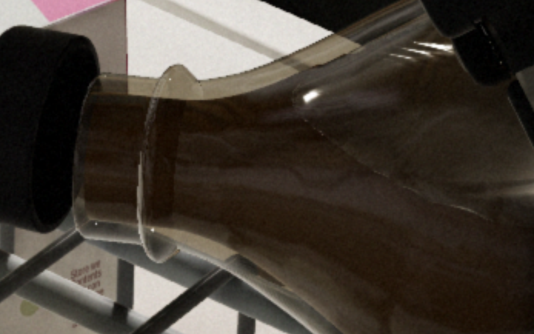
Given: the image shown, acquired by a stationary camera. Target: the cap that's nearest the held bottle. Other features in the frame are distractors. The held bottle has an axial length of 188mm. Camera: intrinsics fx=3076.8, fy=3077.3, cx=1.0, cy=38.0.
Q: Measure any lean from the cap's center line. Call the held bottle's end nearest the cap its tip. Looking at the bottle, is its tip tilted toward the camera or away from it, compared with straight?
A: toward

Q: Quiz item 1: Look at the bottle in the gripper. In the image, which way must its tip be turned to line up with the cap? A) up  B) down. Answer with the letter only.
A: A

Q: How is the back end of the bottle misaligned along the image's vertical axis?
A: Tilted up

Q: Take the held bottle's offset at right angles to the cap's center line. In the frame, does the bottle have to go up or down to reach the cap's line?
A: It has to go up in the frame.

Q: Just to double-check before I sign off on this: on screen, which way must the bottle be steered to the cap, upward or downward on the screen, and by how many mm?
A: Upward, 2 mm

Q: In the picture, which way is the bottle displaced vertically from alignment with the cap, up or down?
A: Down
